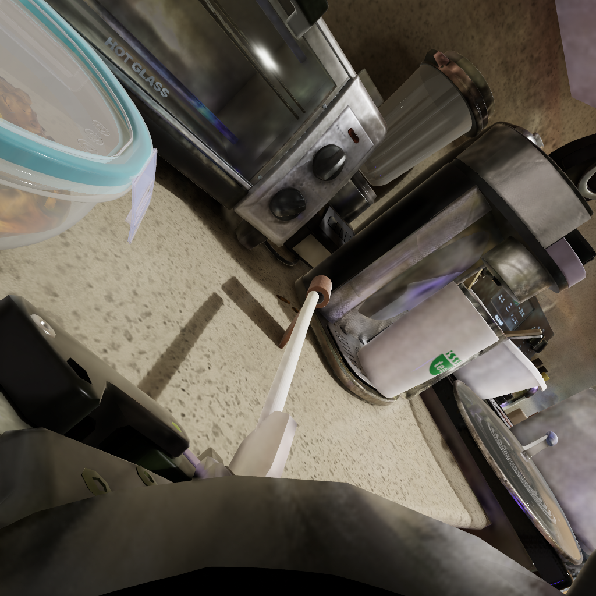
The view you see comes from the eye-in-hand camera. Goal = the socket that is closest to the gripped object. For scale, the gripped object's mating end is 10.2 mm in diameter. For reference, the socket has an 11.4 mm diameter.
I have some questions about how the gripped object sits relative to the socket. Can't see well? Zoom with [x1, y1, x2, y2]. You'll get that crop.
[250, 260, 350, 360]
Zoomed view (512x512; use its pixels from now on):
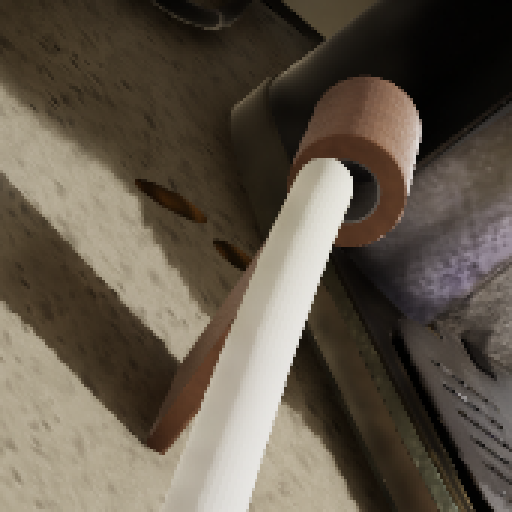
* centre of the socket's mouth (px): [346, 191]
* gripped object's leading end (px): [327, 181]
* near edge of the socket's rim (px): [356, 162]
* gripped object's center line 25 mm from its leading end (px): [301, 233]
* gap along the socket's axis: 13.9 mm
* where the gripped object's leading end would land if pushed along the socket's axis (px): [335, 158]
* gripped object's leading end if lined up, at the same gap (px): [339, 216]
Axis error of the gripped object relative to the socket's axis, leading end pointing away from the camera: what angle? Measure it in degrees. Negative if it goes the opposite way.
-3
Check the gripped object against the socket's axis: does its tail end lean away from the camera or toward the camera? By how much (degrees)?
3° away
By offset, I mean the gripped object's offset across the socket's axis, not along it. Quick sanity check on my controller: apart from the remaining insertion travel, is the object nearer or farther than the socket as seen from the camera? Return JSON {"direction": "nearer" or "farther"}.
{"direction": "nearer"}
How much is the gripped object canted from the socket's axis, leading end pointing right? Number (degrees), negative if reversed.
3
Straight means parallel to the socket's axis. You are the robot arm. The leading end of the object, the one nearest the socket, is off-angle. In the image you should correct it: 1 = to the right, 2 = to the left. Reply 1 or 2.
2
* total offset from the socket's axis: 6.6 mm
